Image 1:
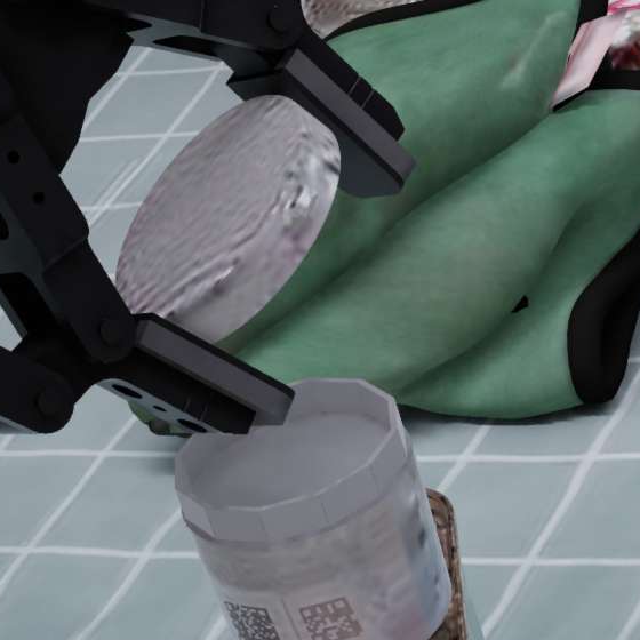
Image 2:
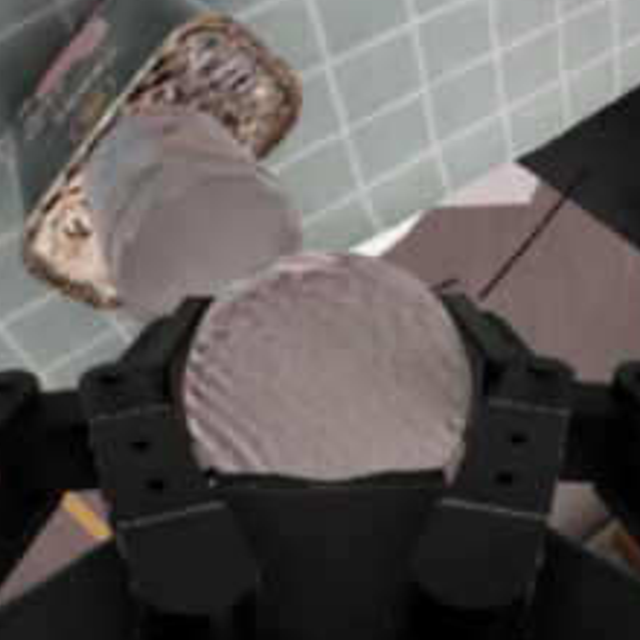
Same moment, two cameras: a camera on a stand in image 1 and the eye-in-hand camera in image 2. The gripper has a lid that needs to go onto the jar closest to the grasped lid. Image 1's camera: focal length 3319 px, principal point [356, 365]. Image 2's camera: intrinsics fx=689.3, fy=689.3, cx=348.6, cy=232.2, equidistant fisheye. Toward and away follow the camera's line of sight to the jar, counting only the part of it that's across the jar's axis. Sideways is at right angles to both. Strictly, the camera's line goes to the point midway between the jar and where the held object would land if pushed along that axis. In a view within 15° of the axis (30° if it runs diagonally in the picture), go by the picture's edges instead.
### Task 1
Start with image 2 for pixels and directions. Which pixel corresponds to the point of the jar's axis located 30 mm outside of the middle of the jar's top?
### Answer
[262, 340]
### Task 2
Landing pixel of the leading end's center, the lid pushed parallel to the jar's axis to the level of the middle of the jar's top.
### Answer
[241, 255]
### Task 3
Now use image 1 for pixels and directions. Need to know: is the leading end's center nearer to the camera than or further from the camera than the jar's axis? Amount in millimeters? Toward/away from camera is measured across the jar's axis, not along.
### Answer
4.5 mm further
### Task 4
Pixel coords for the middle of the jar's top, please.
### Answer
[284, 442]
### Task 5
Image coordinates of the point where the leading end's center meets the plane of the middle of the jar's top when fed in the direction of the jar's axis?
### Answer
[307, 423]
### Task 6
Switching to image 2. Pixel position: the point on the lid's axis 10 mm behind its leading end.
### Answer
[327, 404]
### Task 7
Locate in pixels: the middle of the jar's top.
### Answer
[213, 263]
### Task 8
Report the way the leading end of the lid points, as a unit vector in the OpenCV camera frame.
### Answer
[-0.04, -0.33, 0.94]
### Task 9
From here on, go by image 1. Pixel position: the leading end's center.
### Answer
[244, 236]
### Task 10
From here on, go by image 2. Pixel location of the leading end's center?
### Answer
[326, 377]
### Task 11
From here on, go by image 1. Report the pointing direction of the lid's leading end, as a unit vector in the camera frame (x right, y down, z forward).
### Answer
[0.70, 0.52, 0.48]
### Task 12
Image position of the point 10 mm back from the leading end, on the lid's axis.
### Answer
[208, 208]
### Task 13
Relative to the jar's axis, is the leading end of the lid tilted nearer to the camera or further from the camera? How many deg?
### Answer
4 degrees further
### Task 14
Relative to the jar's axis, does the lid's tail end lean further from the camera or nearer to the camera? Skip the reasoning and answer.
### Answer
nearer
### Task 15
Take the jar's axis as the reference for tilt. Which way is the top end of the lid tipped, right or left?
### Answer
It's tipped left.
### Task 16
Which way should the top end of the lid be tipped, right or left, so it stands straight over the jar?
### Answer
It should be tipped right.
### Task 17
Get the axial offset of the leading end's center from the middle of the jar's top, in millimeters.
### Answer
45.4
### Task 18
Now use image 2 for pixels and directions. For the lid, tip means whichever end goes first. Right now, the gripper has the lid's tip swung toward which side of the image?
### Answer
Right
